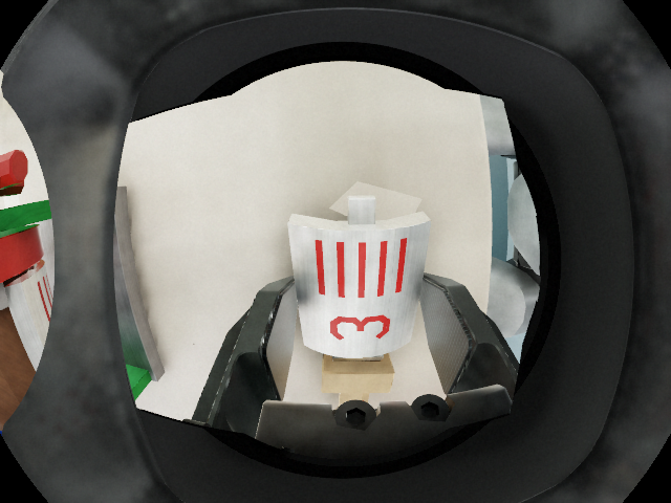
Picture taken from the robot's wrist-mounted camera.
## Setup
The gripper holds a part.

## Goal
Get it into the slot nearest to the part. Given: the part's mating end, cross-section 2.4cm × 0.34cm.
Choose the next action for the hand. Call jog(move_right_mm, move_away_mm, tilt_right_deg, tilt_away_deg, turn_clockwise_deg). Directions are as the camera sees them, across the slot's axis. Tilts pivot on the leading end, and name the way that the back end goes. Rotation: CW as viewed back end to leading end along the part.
jog(-0.2, 2.1, 2, 13, -1)
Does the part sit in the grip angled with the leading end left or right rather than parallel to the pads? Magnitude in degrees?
0°
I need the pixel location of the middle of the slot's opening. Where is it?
(357, 358)
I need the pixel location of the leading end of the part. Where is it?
(357, 358)
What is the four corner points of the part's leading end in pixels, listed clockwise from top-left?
(332, 356), (382, 354), (383, 360), (332, 362)
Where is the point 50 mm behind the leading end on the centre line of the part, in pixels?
(360, 270)
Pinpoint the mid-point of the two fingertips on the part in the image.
(358, 279)
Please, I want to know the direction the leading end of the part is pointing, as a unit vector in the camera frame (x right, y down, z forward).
[0.03, 0.89, 0.46]
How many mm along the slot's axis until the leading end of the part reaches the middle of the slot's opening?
1.6 mm
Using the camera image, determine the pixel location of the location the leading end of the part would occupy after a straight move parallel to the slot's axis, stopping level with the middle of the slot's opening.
(357, 361)
